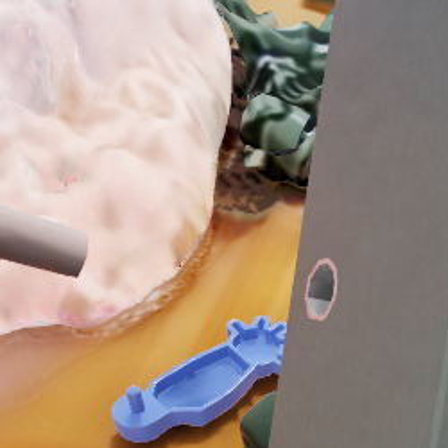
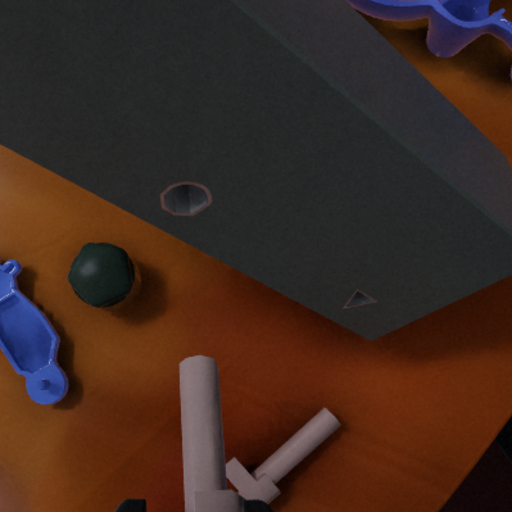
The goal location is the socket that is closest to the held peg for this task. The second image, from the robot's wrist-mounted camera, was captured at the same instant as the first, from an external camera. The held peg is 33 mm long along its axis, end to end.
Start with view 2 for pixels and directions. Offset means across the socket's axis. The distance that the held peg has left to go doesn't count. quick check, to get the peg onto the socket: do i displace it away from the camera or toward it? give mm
toward the camera, 3 mm

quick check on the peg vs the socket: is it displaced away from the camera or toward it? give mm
away from the camera, 3 mm

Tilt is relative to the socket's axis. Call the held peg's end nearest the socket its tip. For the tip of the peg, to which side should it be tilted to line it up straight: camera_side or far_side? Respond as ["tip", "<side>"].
["tip", "camera_side"]

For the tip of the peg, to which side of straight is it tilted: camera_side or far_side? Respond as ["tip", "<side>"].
["tip", "far_side"]

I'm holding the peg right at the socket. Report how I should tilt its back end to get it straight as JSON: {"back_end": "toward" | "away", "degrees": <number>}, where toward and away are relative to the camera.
{"back_end": "away", "degrees": 6}
